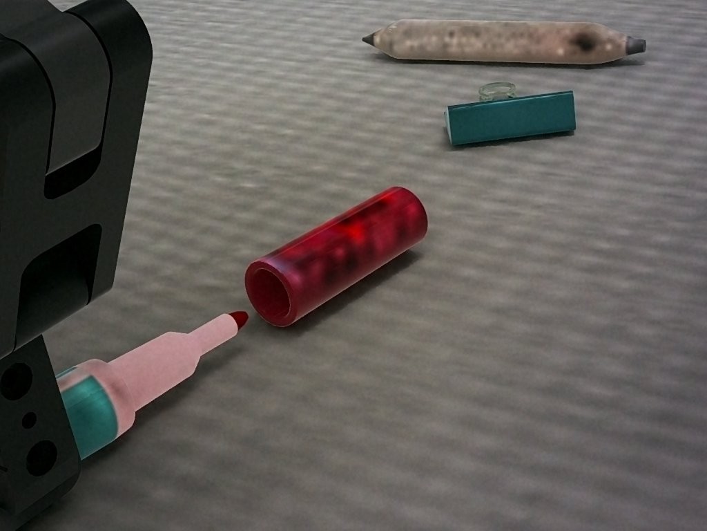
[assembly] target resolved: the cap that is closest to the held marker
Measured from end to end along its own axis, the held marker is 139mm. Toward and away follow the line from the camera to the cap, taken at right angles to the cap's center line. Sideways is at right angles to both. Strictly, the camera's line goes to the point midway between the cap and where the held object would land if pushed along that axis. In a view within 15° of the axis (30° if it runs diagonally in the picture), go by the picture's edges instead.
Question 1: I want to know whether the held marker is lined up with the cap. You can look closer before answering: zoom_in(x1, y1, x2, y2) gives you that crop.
zoom_in(120, 200, 300, 380)
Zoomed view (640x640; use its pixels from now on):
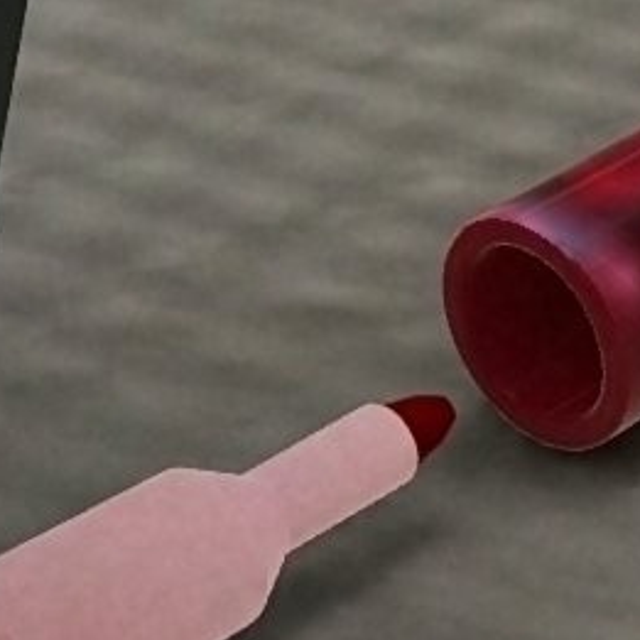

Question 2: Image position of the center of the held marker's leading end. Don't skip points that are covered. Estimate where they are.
(444, 409)

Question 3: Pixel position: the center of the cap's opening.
(529, 336)

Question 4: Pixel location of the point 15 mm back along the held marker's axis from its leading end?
(258, 517)

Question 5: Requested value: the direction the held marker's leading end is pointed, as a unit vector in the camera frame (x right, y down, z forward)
[0.67, -0.39, 0.63]

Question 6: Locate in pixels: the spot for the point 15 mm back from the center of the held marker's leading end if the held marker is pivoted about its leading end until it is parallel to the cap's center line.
(260, 518)

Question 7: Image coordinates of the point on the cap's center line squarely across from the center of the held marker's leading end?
(444, 386)

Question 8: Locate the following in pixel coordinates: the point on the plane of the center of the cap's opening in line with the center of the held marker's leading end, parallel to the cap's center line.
(529, 359)

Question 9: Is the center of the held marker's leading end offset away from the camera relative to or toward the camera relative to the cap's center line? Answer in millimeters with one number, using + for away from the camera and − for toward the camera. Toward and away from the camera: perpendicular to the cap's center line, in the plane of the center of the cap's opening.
1.2

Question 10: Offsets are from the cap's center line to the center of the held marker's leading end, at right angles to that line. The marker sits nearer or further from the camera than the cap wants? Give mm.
Further, 1.2 mm.

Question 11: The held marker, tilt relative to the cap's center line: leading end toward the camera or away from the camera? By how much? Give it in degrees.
0°

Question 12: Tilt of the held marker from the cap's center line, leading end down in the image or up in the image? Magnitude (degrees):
1° down

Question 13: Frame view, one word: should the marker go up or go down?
up
